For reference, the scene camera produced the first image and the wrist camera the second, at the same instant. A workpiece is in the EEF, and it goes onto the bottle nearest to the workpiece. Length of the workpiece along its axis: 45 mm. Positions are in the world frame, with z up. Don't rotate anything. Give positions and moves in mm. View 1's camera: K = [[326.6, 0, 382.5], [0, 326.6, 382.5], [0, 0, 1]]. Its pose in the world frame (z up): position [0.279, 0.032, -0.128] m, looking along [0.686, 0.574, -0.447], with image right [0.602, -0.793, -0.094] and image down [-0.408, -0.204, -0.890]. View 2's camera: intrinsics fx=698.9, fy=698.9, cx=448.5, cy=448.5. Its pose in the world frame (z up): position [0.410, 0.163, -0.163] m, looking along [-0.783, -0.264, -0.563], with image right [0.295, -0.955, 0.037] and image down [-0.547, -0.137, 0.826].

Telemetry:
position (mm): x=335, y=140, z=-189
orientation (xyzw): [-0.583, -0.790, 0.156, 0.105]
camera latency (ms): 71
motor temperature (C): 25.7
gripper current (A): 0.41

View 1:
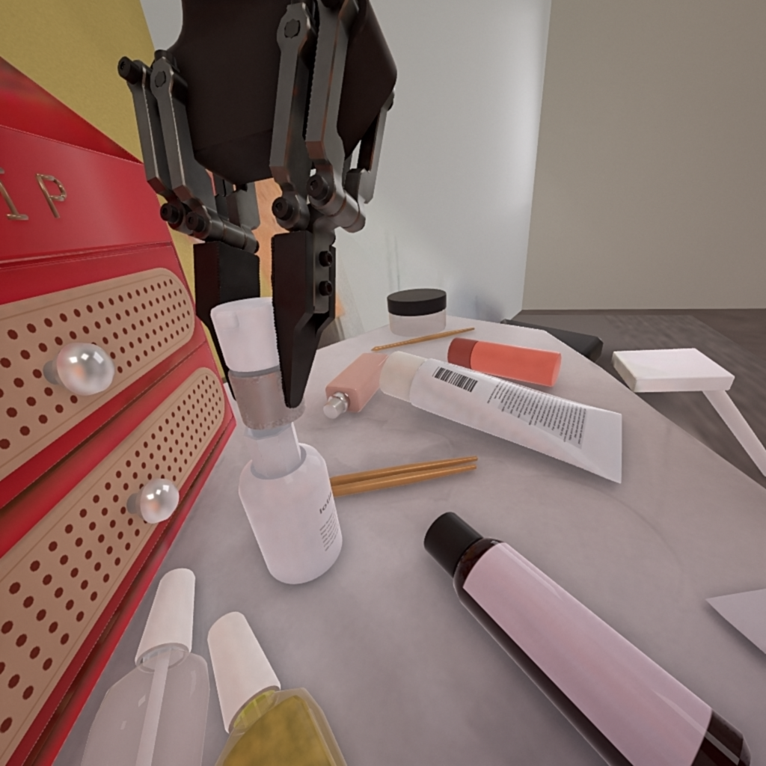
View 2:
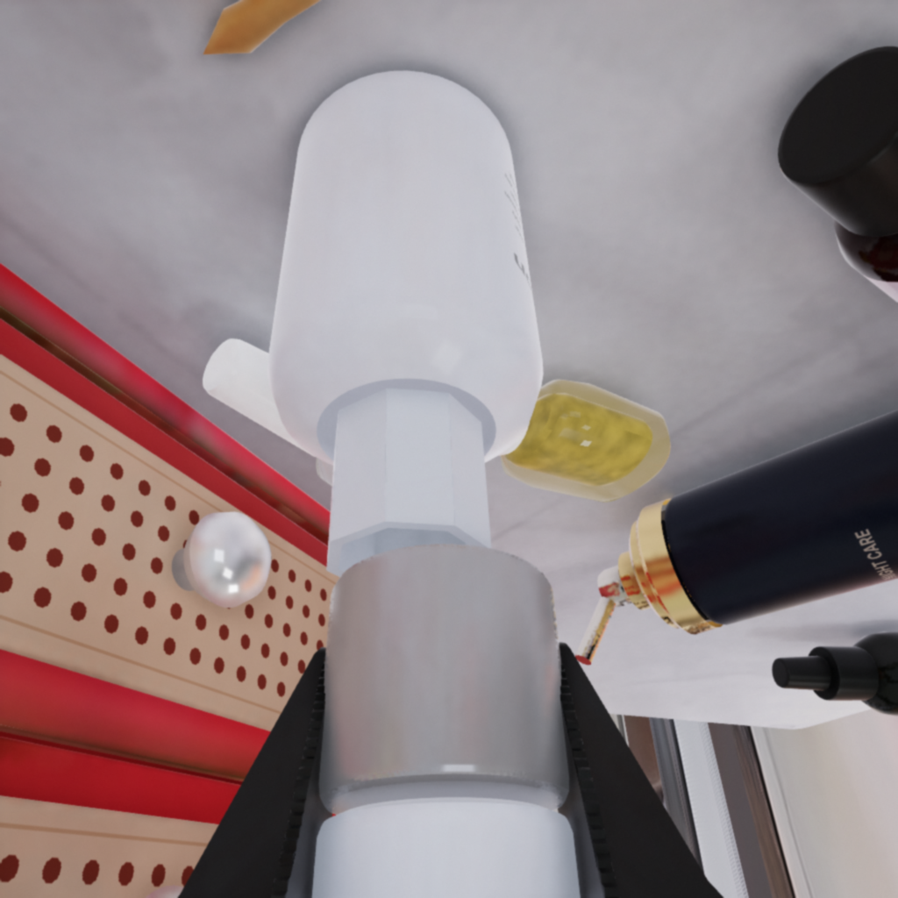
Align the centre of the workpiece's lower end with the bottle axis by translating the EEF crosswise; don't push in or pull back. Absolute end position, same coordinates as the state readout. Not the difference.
x=332, y=143, z=-189
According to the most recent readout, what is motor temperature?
25.7 C
